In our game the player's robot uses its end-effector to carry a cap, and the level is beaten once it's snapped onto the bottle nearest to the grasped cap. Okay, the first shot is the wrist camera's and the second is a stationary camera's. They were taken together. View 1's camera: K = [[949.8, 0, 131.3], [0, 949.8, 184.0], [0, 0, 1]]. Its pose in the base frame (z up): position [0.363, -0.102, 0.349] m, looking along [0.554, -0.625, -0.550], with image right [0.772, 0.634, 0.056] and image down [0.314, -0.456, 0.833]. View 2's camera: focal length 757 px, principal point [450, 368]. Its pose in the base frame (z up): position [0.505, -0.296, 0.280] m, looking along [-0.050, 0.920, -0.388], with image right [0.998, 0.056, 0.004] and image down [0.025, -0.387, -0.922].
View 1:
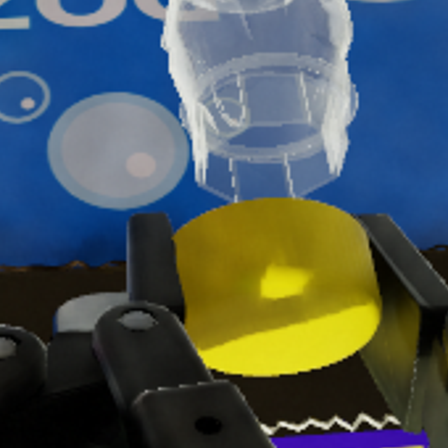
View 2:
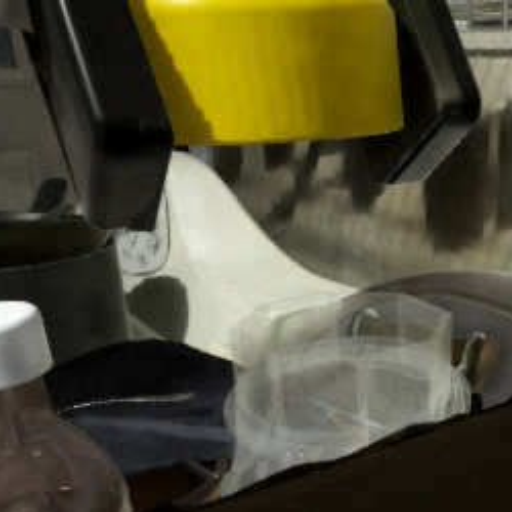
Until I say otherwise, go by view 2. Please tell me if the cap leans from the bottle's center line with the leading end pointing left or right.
right
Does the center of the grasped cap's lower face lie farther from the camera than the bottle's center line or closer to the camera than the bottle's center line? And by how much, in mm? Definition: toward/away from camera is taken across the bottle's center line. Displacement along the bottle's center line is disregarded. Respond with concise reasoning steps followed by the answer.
View 2: leading end at [265, 135], bottle at [344, 320]
View 1: leading end at [264, 253], bottle at [271, 165]
Let g be the gap along the axis, d the offset away from view 2's camera, and s the offset to the right in view 2
s ≈ -8.6 mm
In view 2 it looks 24.4 mm out along the axis: 0.95 g + 0.33 d + 0.01 s = 24.4
In view 1 it looks 14.9 mm out along the axis: 0.83 g - 0.44 d + 0.34 s = 14.9
Solving: g = 24.1 mm, d = 4.9 mm
Answer: 4.9 mm farther
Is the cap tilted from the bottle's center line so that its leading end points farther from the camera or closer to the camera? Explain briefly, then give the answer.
If it were straight, the cap would be seen about 84° from end-on
It's seen about 87° from end-on
Its tail end leans 87 - 84 = 3° farther from the camera, so its leading end points closer to the camera
Answer: closer
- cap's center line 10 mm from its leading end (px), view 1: [272, 304]
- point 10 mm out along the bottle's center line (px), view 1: [278, 208]
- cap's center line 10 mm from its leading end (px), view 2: [255, 51]
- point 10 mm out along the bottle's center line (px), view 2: [340, 249]
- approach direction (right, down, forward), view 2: [0.00, 0.92, 0.39]
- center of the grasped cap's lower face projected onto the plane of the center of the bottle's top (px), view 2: [281, 312]
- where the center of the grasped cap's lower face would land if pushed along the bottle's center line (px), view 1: [247, 140]
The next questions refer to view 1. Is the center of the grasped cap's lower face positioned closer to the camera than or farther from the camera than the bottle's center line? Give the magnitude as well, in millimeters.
9.4 mm closer
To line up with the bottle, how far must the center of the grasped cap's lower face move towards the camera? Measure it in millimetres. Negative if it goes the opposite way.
-9.4
